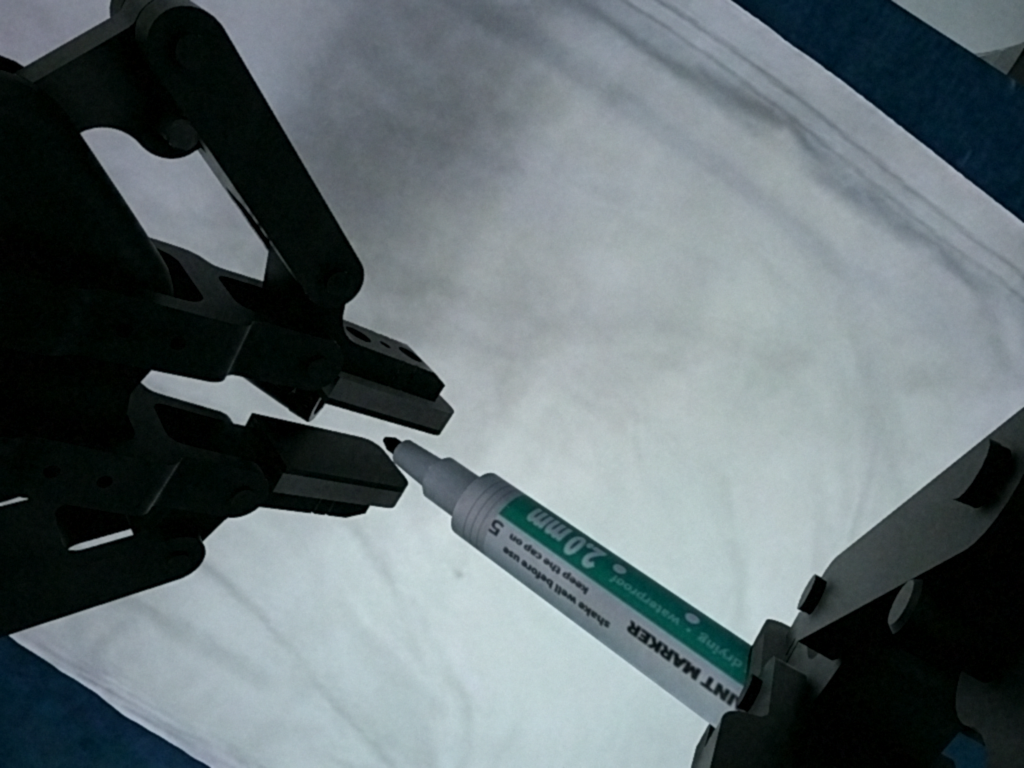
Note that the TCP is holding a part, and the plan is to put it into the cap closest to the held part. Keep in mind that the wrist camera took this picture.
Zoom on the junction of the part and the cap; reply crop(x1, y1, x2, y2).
crop(250, 300, 470, 520)
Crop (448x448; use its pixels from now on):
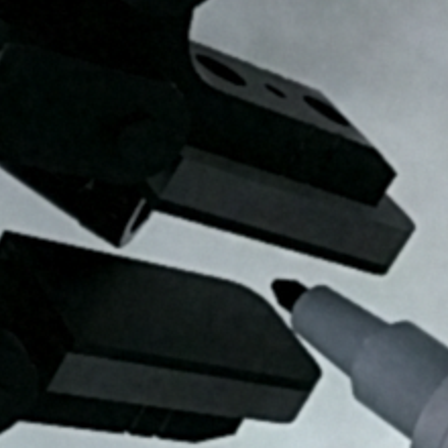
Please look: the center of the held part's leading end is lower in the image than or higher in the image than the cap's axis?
lower
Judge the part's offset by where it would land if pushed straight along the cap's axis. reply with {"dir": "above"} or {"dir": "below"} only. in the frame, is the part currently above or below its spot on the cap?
{"dir": "below"}
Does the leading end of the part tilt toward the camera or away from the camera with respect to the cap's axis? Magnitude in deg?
away, 33.3°
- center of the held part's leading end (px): (274, 283)
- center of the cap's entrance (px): (156, 193)
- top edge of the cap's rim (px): (183, 153)
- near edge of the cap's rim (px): (151, 189)
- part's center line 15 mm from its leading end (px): (359, 343)
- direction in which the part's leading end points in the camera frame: [-0.75, -0.44, 0.50]
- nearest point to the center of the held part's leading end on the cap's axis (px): (282, 271)
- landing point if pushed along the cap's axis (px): (149, 205)
